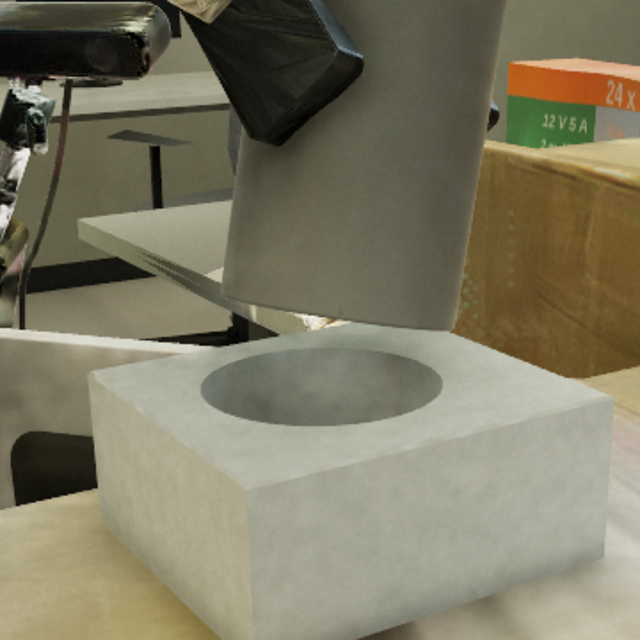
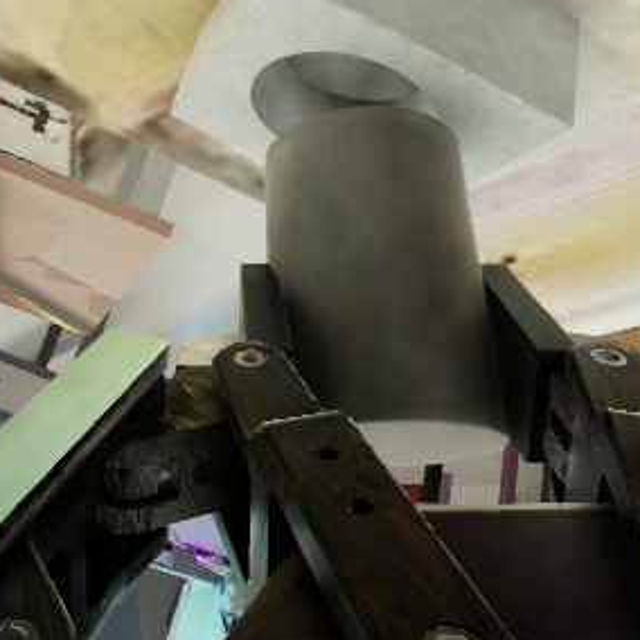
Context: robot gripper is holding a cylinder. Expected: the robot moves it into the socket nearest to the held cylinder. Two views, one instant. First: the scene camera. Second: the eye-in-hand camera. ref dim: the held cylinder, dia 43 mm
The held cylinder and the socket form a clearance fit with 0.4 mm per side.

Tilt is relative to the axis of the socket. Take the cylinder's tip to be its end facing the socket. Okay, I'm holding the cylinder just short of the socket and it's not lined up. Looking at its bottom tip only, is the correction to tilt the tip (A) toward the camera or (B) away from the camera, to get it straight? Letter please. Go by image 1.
B
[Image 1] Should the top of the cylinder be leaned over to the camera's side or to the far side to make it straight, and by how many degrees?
To the camera's side, 12.2 degrees.
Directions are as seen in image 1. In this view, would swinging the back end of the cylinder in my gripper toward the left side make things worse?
No
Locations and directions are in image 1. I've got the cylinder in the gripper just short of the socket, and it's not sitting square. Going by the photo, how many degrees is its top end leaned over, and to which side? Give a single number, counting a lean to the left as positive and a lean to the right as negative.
-9.5°
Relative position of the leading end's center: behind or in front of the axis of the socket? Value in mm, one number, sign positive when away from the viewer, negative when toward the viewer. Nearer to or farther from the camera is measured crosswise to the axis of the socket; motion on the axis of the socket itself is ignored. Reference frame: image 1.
6.1
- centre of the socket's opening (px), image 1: [321, 383]
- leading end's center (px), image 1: [337, 312]
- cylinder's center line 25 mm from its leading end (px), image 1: [357, 174]
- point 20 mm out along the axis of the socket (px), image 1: [319, 274]
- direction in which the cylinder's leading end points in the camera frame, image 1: [-0.15, 0.98, 0.15]
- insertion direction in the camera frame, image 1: [0.02, 0.93, 0.35]
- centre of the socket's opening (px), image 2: [340, 113]
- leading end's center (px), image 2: [360, 158]
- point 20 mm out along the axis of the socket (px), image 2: [322, 185]
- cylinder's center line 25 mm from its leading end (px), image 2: [370, 262]
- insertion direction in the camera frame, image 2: [0.27, -0.82, 0.51]
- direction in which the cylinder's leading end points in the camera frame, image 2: [0.01, -0.85, 0.52]
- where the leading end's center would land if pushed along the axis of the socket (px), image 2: [370, 117]
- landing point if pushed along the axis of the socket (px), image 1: [338, 372]
